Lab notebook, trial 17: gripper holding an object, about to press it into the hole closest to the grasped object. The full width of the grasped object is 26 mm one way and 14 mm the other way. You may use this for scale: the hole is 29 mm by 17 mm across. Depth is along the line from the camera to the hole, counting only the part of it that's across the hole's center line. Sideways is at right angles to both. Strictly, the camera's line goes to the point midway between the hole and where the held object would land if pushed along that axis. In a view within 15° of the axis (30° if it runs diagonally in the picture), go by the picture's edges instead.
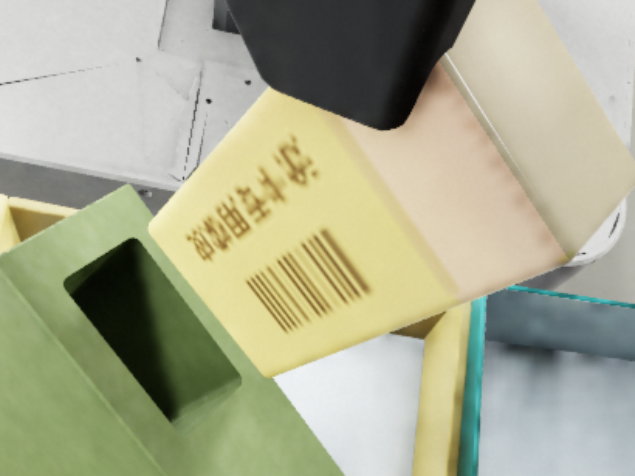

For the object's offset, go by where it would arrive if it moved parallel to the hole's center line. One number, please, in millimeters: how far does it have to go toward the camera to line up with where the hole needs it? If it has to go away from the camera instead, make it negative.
+3 mm
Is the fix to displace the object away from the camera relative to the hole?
No
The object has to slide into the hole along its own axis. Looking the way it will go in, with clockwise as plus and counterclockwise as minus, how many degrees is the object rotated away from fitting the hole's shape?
-2°
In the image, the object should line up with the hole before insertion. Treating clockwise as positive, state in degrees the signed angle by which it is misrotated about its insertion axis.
-2°
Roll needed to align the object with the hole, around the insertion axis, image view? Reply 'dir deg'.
cw 2
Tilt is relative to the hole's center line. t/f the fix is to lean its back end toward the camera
false
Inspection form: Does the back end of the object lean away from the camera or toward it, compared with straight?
The back end leans 15° toward the camera.
